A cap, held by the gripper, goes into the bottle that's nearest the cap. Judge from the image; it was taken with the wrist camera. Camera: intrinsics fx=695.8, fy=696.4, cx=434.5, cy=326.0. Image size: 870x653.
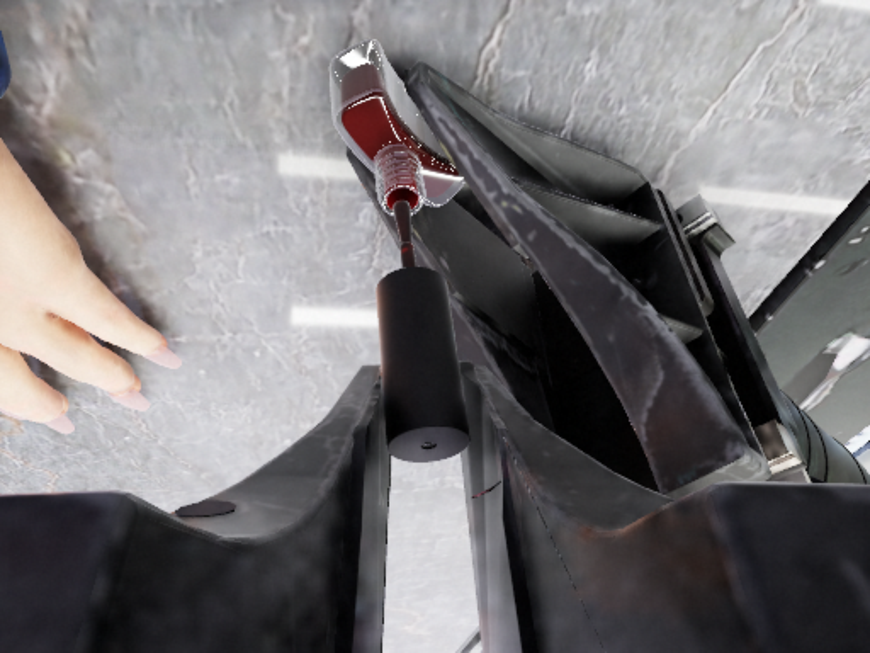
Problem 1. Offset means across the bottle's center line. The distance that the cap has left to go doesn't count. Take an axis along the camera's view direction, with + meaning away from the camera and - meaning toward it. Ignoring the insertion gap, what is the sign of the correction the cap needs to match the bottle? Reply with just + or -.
+

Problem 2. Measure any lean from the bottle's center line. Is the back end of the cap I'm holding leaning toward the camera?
No.

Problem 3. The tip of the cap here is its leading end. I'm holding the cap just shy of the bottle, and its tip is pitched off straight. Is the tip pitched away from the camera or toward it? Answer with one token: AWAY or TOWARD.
TOWARD
